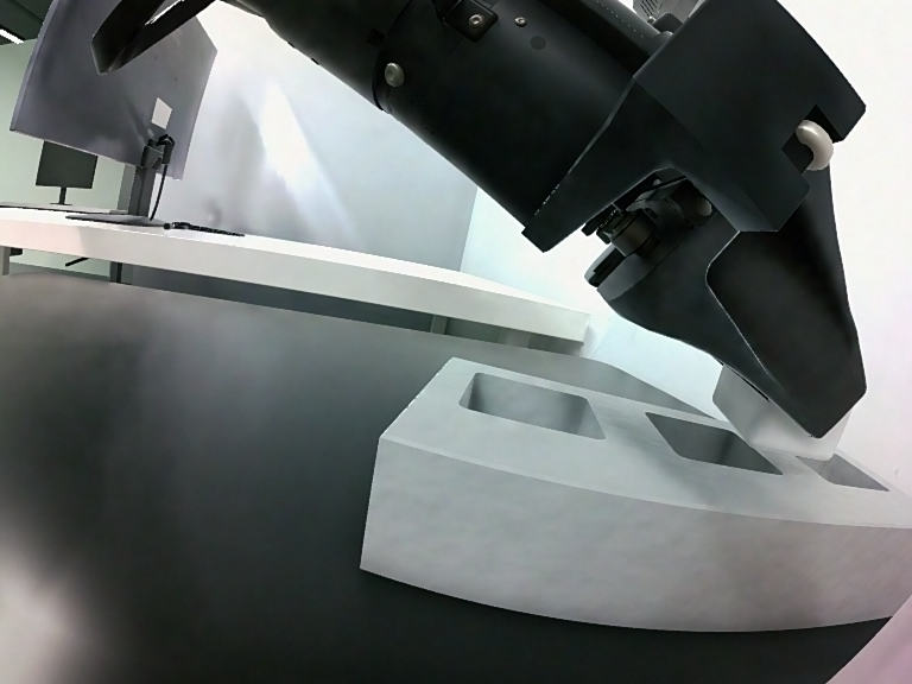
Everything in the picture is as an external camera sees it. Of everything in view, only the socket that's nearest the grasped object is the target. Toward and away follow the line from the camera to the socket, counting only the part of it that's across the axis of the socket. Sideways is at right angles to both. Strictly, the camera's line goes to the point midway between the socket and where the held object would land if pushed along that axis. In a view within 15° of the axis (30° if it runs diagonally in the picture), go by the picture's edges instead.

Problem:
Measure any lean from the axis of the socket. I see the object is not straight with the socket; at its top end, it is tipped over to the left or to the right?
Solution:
It is tipped to the right.

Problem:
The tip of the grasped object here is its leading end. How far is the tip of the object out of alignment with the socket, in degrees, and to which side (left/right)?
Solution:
2 degrees, left

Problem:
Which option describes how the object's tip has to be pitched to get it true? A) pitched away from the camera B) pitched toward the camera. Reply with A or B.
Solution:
B

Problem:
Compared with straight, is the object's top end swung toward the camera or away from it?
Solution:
The top end is swung toward the camera.

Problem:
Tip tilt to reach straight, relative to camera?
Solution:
6° toward the camera.

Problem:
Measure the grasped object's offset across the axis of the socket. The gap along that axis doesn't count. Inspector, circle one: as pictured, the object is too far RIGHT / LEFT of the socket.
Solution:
Right
